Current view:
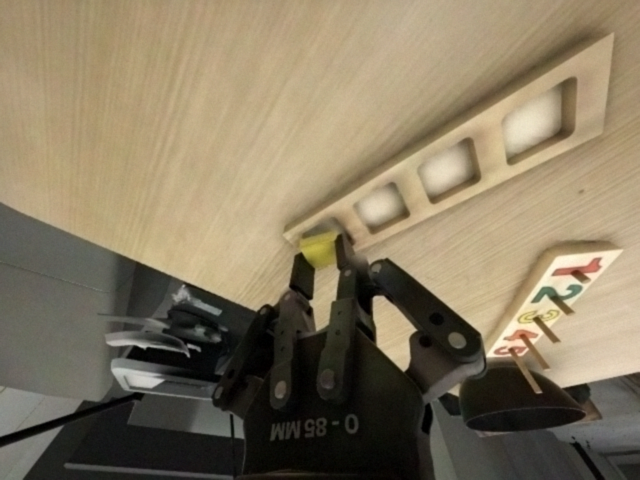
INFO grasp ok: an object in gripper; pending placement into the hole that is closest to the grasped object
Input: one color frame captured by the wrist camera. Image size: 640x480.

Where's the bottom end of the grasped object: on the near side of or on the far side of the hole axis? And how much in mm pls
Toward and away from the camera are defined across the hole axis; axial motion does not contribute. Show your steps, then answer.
Leading end at [323, 245], hole at [328, 239]
Gap along the axis ≈ 5.6 mm
Pushed straight in, it lands at [323, 241]
Its miss has a component of 2.0 px to the far side
Scale that way ≈ 0.9 px/mm
Offset = 2.0 / 0.9 = 2.2 mm
=> 2.2 mm to the far side
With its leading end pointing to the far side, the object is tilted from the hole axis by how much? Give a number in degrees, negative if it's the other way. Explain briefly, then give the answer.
If it were straight, the object would be seen about 39° from end-on
It's seen about 47° from end-on
Its tail end leans 47 - 39 = 8° to the far side, so its leading end points to the near side
=> -8
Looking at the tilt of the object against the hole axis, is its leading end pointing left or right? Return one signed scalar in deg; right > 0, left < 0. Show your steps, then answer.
Leading end at [323, 245]
10 mm back along its center line: [324, 254]
If it were straight, that would be at [323, 253]
The difference has a component of 0.8 px right
At about 1.21 px/mm, that's 0.8 / 1.21 = 0.7 mm
Its tail end leans asin(0.7 / 10) = 4° that way, so its leading end points left
=> -4
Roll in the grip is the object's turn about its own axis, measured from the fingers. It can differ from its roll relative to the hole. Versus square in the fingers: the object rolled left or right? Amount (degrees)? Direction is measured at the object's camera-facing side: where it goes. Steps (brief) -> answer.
Across its leading end, its midline runs from [306, 250] to [341, 241]
Square in the fingers, that would run from [308, 253] to [339, 238]
So it's rolled about 14° right
=> 14° right
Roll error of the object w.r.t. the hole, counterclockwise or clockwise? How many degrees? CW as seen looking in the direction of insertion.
17° clockwise
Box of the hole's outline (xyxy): [299, 215, 356, 260]
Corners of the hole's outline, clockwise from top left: [299, 235], [334, 215], [356, 244], [323, 260]
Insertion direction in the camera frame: [0.02, -0.61, 0.79]
